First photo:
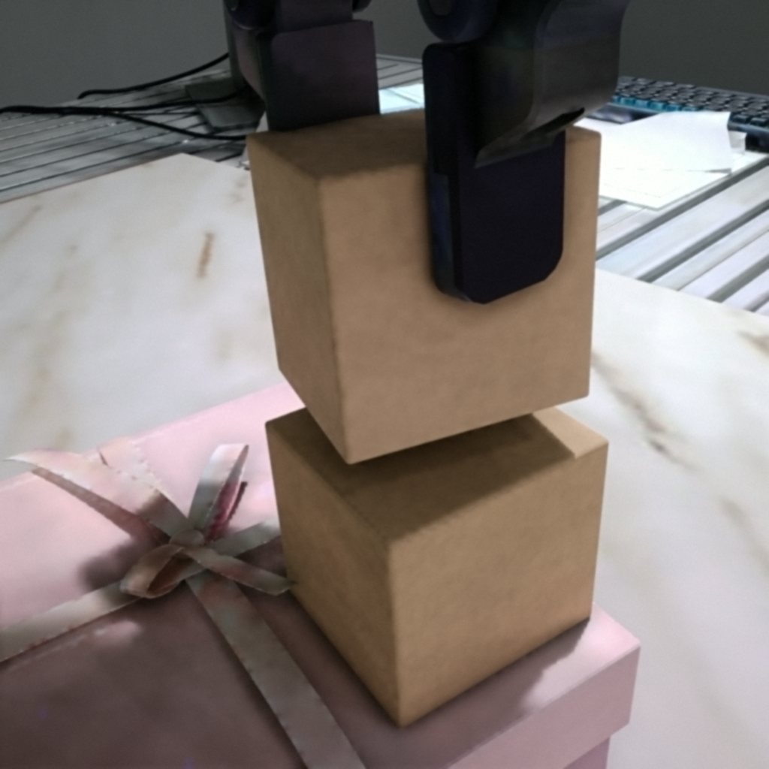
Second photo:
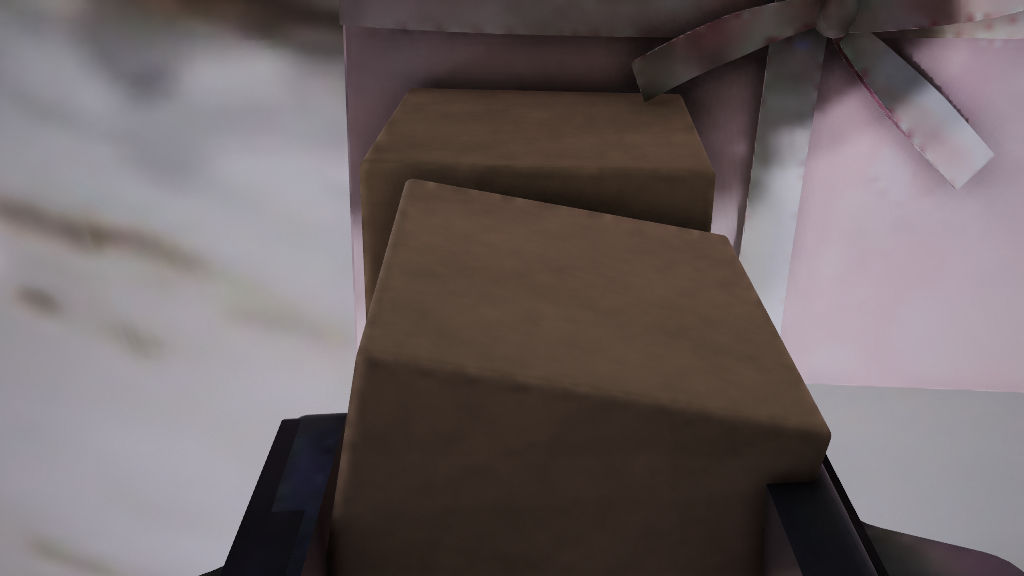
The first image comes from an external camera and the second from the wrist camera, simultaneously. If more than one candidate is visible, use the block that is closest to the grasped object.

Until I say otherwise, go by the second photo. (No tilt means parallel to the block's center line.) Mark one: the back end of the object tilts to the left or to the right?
right
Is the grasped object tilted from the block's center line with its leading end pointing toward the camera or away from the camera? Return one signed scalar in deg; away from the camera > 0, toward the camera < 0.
-1
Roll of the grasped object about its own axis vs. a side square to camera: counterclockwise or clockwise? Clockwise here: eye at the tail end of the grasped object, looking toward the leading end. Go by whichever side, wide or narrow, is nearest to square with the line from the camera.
clockwise
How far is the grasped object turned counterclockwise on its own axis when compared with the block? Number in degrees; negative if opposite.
-10
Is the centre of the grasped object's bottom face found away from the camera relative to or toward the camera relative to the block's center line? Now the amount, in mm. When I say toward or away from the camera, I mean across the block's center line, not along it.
toward, 0.8 mm
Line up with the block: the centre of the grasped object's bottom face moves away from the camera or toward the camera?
away
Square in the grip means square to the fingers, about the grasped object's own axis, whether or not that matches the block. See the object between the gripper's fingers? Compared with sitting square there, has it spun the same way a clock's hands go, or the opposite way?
It has spun the same way as a clock's hands, by 15°.
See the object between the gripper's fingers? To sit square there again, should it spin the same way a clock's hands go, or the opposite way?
It should spin the opposite way to a clock's hands, by 15°.
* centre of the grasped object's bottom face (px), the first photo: (425, 383)
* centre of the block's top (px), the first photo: (430, 429)
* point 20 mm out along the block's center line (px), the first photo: (428, 342)
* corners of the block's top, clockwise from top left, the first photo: (261, 420), (461, 346), (613, 439), (388, 547)
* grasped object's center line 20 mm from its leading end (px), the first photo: (420, 288)
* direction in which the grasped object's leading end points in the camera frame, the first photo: [0.07, 0.88, 0.46]
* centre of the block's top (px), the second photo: (532, 342)
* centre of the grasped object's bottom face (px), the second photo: (532, 372)
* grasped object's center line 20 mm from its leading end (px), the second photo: (535, 453)
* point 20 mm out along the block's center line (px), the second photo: (527, 410)
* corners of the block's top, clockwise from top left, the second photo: (356, 160), (719, 170), (688, 504), (370, 491)
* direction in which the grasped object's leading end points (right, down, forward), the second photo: [0.00, -0.40, 0.92]
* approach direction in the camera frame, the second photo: [0.05, -0.38, 0.92]
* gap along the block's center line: 11.0 mm
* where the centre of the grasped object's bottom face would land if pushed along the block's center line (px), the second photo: (534, 337)
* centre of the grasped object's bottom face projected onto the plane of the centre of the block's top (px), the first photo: (426, 430)
